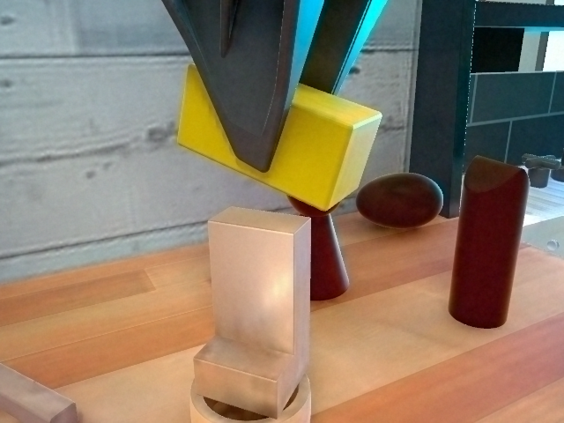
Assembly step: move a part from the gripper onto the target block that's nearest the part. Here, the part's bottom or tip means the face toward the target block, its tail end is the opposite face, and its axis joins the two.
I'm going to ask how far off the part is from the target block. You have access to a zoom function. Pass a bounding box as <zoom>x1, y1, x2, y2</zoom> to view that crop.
<zoom>110, 10, 420, 320</zoom>
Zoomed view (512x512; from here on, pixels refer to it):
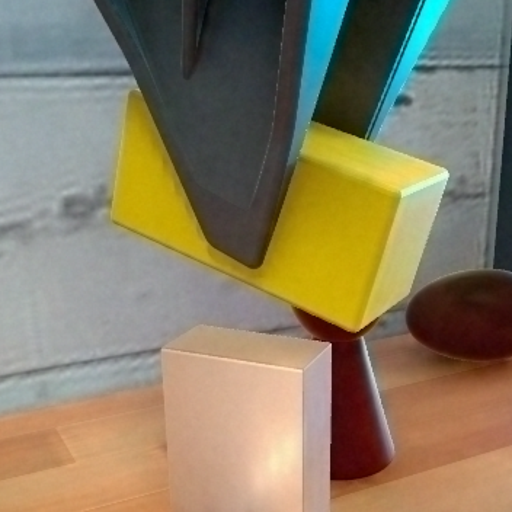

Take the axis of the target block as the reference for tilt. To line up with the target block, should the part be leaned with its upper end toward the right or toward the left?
Its upper end should be leaned toward the left.

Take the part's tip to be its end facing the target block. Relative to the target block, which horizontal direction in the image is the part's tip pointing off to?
Left

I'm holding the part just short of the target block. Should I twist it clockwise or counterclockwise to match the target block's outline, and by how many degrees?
Counterclockwise, 6 degrees.

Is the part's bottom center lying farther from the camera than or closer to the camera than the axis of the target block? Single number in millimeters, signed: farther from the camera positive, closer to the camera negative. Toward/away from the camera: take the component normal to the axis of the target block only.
21.0

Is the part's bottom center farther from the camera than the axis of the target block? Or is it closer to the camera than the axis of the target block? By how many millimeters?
21.0 mm farther

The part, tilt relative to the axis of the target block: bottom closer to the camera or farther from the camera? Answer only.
farther
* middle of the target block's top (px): (245, 344)
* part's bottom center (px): (259, 259)
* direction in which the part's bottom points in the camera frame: [-0.23, 0.87, 0.44]
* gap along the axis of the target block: 11.5 mm
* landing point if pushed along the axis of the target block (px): (260, 311)
